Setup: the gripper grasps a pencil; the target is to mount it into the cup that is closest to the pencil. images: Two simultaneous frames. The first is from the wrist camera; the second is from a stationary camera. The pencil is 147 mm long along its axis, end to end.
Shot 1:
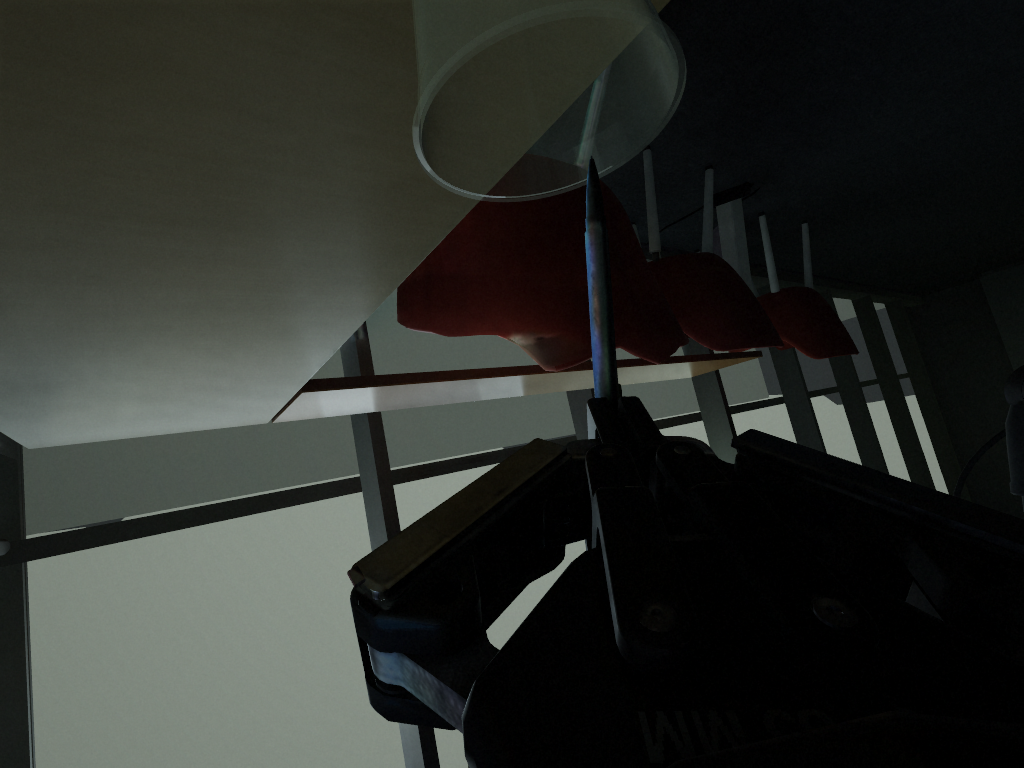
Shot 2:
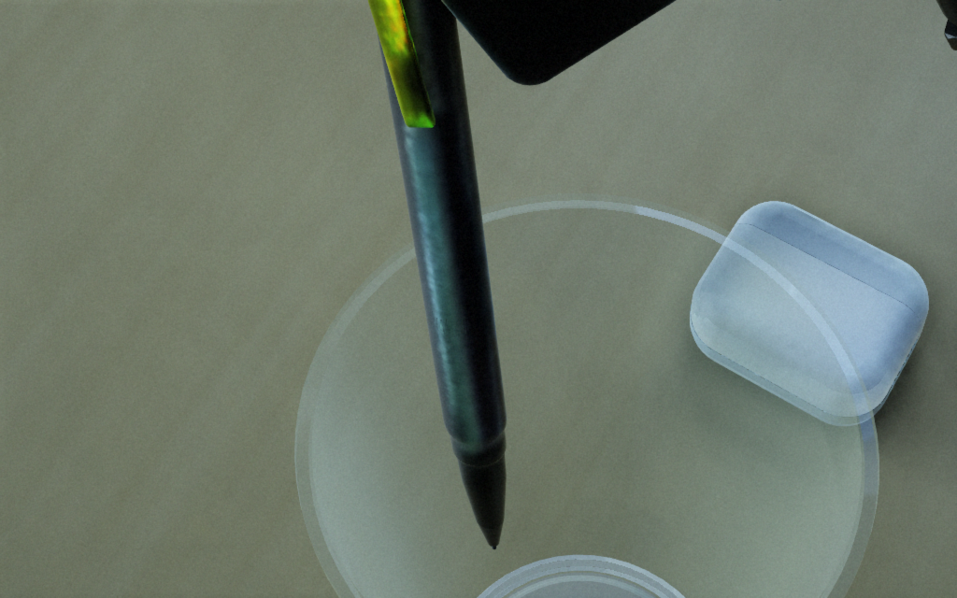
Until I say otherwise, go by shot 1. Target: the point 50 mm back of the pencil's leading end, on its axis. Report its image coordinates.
(598,280)
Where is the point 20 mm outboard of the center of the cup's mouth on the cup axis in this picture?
(560,180)
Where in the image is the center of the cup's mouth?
(548,129)
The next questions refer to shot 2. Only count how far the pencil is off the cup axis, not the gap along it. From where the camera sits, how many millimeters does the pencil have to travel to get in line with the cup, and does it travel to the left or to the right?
14.0 mm, to the right
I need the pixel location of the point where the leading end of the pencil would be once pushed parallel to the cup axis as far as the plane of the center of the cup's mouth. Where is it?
(494,554)
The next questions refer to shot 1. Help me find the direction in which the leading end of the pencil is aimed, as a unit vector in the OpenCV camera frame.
[-0.04, -0.99, 0.11]
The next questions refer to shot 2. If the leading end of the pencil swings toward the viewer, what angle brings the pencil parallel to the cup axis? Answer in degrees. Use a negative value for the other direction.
-9
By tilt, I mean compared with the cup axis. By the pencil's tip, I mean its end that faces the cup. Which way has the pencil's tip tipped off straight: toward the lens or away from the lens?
Toward the lens, by 9°.
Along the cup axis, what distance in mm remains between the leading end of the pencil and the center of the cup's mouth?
2.4 mm
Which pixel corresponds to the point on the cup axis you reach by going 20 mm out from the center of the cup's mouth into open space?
(586,370)
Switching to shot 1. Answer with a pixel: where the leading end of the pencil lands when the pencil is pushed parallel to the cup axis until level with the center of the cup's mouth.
(590,150)
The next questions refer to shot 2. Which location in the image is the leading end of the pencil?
(494,547)
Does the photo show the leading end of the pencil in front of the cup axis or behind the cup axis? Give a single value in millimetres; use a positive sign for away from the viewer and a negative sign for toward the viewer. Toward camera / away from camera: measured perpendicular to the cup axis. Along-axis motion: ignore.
-20.6
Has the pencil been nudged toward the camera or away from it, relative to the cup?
Toward it
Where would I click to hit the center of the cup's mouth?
(584,434)
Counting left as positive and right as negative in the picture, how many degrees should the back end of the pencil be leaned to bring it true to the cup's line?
-4°
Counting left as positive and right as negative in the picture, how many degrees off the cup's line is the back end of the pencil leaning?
4°
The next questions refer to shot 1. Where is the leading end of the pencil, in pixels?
(591,156)
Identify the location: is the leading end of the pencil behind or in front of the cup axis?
Behind
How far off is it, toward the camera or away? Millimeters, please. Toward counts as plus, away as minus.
-21.3 mm
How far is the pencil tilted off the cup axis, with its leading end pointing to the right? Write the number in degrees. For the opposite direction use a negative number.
10
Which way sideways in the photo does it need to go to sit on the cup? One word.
left
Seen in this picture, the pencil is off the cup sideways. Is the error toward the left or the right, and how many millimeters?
Toward the right, 12.9 mm
